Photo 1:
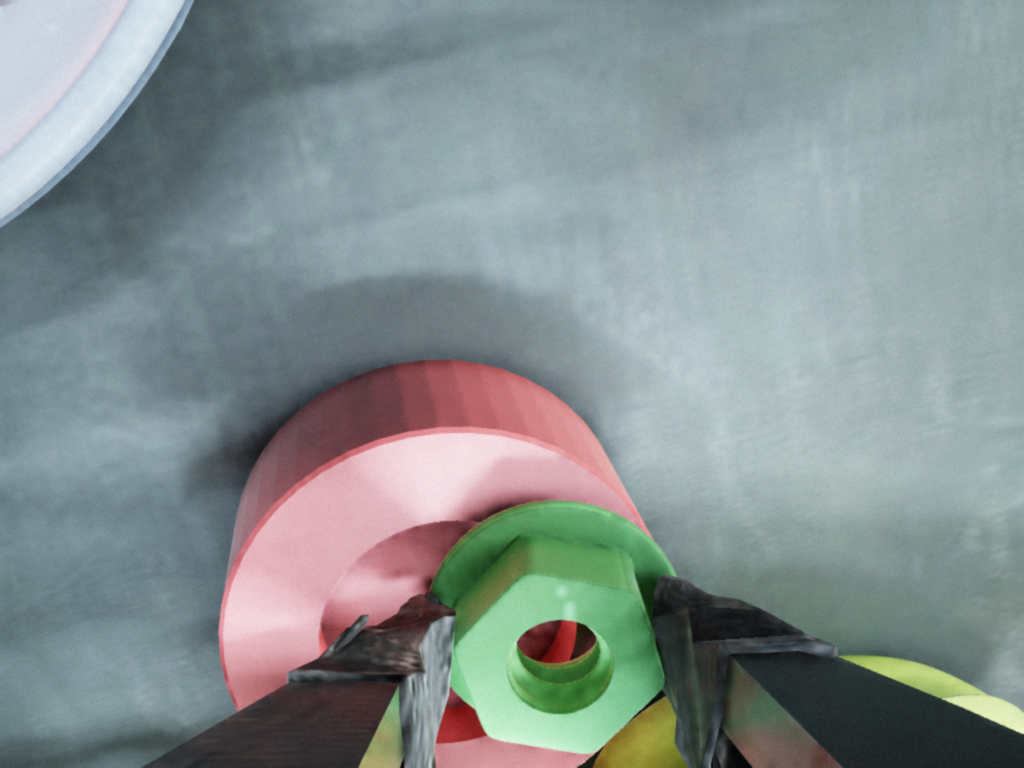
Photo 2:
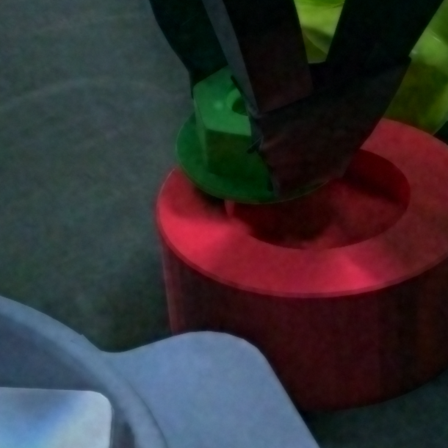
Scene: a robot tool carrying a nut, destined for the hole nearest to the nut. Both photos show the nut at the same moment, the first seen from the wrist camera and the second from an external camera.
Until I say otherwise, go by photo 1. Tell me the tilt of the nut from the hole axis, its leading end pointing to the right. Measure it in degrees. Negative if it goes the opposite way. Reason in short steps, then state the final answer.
Leading end at (554, 615)
10 mm back along its center line: (558, 654)
If it were straight, that would be at (568, 657)
The difference has a component of 9.0 px to the left
At about 7.91 px/mm, that's 9.0 / 7.91 = 1.1 mm
Its tail end leans asin(1.1 / 10) = 6° that way, so its leading end points to the right
So: 6
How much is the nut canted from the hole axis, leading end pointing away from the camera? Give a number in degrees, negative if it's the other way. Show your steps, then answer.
If it were straight, the nut would be seen about 34° from end-on
It's seen about 29° from end-on
Its tail end leans 34 - 29 = 5° nearer to the camera, so its leading end points further from the camera
So: 5
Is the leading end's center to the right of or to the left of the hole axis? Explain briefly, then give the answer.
Leading end at (554, 615), hole at (449, 636)
Gap along the axis ≈ 4.6 mm
Pushed straight in, it lands at (548, 597)
Its miss has a component of 104.9 px to the right
Scale that way ≈ 7.24 px/mm
Offset = 104.9 / 7.24 = 14.5 mm
So: Right
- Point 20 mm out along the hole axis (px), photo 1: (465, 727)
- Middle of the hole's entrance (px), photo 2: (317, 194)
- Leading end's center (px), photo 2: (263, 147)
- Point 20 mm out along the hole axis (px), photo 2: (312, 104)
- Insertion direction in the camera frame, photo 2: [0.07, 0.85, 0.53]
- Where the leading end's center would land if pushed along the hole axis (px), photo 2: (264, 166)
